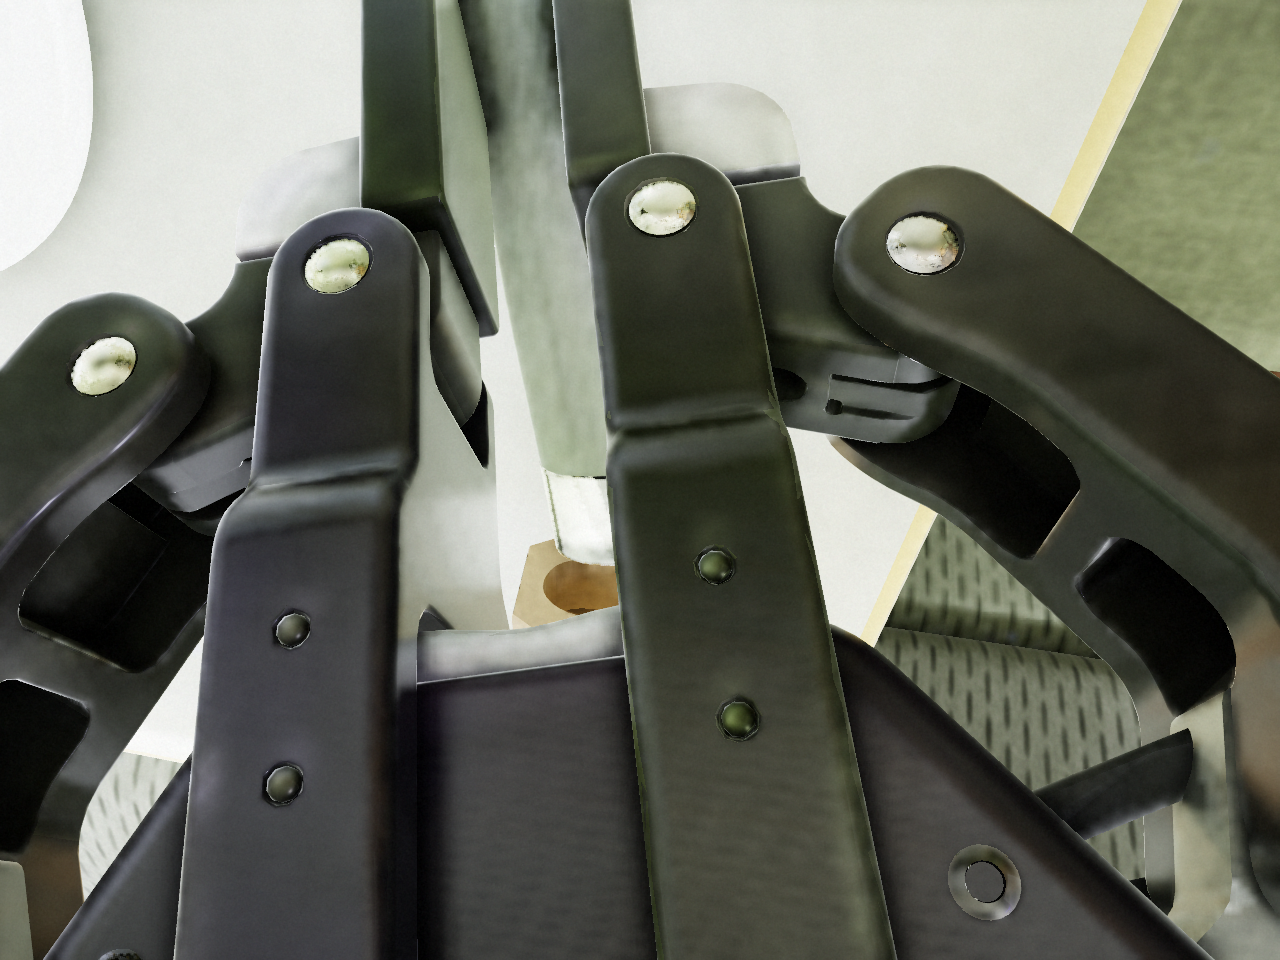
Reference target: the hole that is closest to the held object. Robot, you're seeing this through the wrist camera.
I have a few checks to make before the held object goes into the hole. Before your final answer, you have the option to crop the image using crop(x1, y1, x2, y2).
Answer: crop(280, 30, 930, 680)
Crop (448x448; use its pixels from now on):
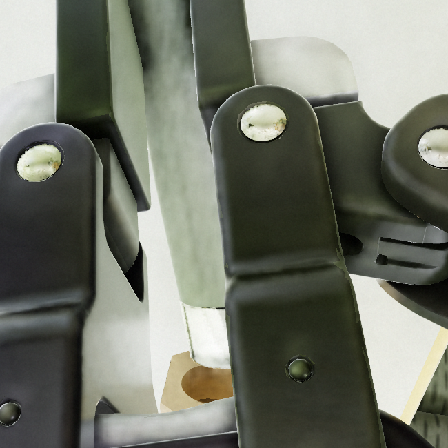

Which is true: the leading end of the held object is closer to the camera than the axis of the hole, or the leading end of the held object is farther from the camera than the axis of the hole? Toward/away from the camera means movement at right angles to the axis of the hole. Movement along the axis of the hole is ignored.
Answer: Closer

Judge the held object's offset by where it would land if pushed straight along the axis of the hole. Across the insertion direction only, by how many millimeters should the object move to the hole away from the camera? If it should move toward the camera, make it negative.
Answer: +3.4 mm

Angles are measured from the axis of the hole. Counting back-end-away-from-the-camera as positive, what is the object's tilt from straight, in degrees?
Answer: 14.0 degrees

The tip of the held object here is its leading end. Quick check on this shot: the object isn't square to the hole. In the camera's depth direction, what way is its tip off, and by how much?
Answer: Toward the camera, 14.0°

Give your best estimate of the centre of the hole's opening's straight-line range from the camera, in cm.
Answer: 16.6 cm

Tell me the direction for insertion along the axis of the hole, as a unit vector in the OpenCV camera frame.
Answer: [-0.05, 0.66, 0.75]

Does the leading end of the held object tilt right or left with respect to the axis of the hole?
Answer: Right

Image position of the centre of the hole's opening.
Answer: [216, 385]

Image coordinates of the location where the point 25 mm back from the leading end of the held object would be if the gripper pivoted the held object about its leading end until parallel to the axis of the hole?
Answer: [231, 279]

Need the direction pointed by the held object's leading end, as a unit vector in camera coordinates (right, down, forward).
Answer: [0.12, 0.81, 0.57]

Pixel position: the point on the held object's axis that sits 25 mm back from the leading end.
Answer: [210, 260]

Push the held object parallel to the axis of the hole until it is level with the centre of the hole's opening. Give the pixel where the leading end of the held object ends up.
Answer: [225, 397]
